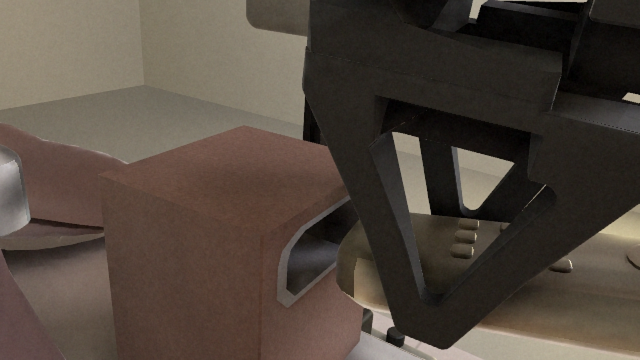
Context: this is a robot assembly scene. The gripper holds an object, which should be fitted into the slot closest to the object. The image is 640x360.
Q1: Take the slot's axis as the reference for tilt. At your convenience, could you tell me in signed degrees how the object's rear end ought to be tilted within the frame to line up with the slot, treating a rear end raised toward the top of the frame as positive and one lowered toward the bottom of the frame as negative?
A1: -11°
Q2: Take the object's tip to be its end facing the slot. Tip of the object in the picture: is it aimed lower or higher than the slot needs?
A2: lower
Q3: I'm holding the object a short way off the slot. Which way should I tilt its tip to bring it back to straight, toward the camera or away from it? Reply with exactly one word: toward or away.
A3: away
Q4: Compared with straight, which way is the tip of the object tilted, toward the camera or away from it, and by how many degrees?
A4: Toward the camera, 6°
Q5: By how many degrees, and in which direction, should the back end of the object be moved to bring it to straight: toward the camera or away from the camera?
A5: 6°, toward the camera
